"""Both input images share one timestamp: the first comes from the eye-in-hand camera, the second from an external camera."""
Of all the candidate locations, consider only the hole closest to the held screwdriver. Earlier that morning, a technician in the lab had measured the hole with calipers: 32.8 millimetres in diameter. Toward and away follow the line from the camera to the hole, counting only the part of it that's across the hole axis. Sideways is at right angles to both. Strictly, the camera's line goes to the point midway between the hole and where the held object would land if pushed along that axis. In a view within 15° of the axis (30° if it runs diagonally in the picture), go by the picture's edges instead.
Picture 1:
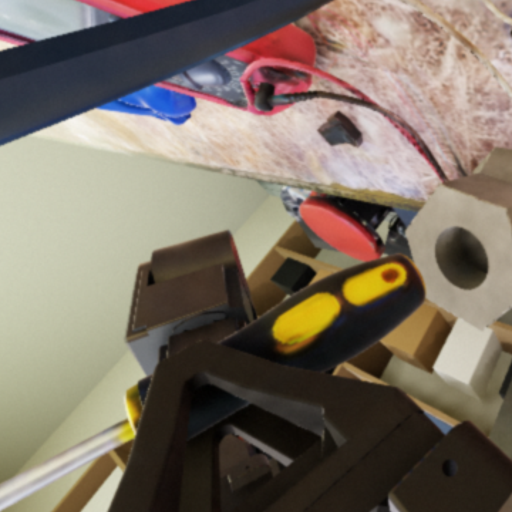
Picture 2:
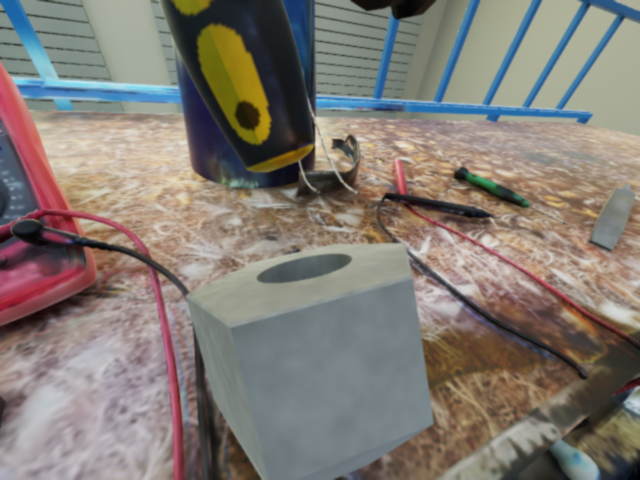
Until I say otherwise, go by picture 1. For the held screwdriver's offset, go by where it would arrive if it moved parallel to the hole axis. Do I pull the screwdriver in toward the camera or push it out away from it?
Push it out away from the camera, 2.8 mm.
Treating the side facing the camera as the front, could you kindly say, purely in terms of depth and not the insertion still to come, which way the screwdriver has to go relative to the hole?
Toward the back
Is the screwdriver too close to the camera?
Yes.
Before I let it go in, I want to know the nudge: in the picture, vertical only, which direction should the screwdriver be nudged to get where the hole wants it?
Down
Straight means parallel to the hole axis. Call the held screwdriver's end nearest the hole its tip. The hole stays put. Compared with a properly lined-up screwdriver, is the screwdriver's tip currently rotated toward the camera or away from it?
The tip is rotated 16.8° toward the camera.
